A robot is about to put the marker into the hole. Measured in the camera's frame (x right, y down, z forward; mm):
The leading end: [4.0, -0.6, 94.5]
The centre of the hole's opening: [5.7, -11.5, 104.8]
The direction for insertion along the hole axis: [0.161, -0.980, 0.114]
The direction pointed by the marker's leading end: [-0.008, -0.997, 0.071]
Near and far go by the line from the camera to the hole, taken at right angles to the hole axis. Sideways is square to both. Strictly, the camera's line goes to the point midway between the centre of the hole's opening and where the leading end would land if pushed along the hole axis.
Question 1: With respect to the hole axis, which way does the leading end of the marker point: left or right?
Left

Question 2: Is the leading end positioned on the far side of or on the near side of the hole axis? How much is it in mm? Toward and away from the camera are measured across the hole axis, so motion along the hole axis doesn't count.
Near side, 9 mm

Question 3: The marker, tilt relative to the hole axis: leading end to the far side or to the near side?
Near side

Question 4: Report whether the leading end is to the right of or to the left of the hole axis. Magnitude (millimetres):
0 mm
